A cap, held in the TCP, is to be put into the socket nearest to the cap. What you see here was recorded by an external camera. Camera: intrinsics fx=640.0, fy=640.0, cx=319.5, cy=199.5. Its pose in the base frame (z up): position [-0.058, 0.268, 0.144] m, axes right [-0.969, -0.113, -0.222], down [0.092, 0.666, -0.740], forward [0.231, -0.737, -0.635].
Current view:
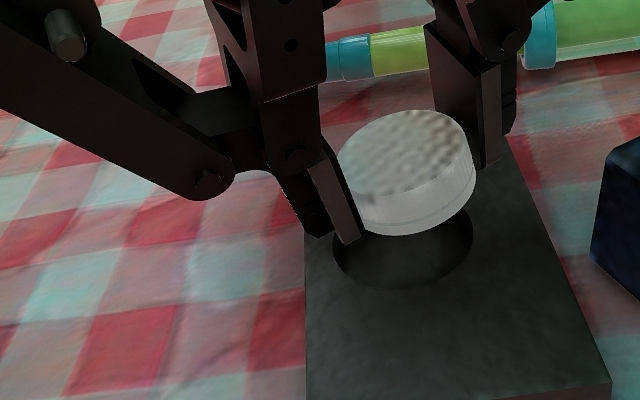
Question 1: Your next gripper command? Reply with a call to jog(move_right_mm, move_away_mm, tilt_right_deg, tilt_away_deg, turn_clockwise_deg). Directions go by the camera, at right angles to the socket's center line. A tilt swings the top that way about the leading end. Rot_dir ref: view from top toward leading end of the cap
jog(-4.8, -2.9, 7, 1, 0)
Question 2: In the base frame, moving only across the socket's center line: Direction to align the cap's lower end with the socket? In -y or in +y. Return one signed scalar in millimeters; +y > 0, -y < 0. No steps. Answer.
3.5
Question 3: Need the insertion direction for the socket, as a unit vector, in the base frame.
[0.00, 0.00, -1.00]
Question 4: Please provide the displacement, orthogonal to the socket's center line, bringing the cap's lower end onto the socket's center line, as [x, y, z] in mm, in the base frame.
[4.4, 3.5, 0.0]
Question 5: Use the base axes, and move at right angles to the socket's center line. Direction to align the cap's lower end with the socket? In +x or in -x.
+x
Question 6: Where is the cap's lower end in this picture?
(409, 187)
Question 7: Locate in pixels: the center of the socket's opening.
(401, 235)
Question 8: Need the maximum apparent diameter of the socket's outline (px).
142
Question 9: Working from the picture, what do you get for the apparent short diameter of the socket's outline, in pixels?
99
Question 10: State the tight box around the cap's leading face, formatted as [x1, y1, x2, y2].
[347, 143, 475, 236]
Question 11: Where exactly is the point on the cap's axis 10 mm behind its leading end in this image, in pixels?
(400, 159)
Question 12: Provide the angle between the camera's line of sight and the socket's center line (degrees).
45.8
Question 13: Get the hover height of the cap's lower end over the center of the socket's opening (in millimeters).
14.7
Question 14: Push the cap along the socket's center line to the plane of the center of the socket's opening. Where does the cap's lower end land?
(416, 225)
